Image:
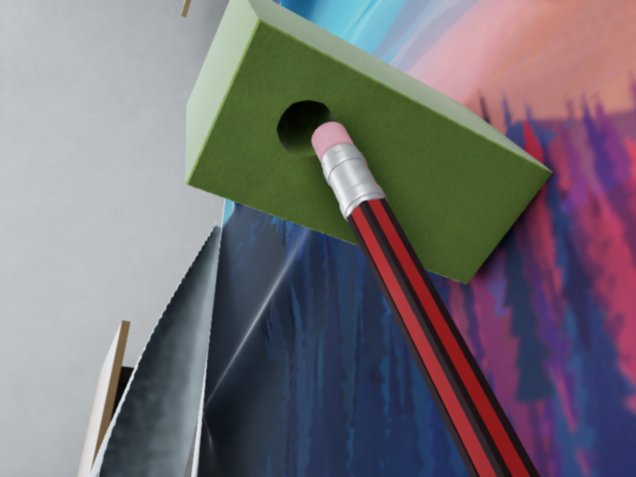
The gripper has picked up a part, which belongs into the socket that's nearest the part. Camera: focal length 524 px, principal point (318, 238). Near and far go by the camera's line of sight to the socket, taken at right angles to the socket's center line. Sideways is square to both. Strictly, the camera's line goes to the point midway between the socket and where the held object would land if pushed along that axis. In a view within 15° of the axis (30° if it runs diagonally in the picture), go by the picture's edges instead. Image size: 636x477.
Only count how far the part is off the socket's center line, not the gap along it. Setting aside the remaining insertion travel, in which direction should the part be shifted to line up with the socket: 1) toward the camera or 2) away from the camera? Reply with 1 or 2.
1
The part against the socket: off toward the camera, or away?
away
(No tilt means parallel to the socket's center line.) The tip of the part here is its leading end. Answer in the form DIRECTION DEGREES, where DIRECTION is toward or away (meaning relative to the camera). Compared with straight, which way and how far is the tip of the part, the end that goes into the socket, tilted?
toward 19
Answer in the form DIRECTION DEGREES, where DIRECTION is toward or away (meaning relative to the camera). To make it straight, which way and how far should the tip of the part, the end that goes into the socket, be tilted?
away 19
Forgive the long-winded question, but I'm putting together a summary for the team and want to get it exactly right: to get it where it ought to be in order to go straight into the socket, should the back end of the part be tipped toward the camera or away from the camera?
Toward
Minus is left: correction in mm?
-3.0 mm
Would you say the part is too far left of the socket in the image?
No
